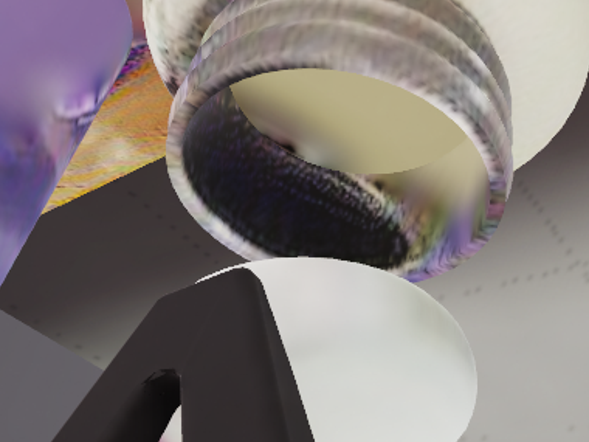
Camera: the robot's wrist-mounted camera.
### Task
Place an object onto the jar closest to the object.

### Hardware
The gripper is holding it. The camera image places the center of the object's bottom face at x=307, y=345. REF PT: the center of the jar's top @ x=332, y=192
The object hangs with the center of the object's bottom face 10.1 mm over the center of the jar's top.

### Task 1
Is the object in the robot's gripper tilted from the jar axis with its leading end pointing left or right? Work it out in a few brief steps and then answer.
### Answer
Leading end at x=307, y=345
10 mm back along its center line: x=305, y=403
If it were straight, that would be at x=295, y=405
The difference has a component of 9.1 px right
At about 6.76 px/mm, that's 9.1 / 6.76 = 1.3 mm
Its back end leans asin(1.3 / 10) = 7° that way, so its leading end points left
=> Left
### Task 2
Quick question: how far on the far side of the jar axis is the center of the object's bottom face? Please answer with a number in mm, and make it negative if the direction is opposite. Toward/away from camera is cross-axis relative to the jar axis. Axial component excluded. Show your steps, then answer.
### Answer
Leading end at x=307, y=345, jar at x=332, y=192
Gap along the axis ≈ 10.1 mm
Pushed straight on, it lands at x=318, y=291
Its miss has a component of 99.1 px to the far side
Scale that way ≈ 3.81 px/mm
Offset = 99.1 / 3.81 = 26.0 mm
=> 26.0
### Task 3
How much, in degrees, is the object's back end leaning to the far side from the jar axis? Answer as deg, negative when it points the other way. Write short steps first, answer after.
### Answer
Leading end at x=307, y=345
10 mm back along its center line: x=305, y=403
If it were straight, that would be at x=295, y=405
The difference has a component of 3.1 px to the near side
At about 2.76 px/mm, that's 3.1 / 2.76 = 1.1 mm
Its back end leans asin(1.1 / 10) = 6° that way, so its leading end points to the far side
=> -6
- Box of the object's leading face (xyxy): [161, 249, 452, 417]
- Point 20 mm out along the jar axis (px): x=306, y=317
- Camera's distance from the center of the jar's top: 9.4 cm
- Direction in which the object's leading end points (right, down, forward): [0.00, -0.68, 0.73]
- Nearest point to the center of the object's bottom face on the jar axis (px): x=319, y=250
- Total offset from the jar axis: 26.0 mm
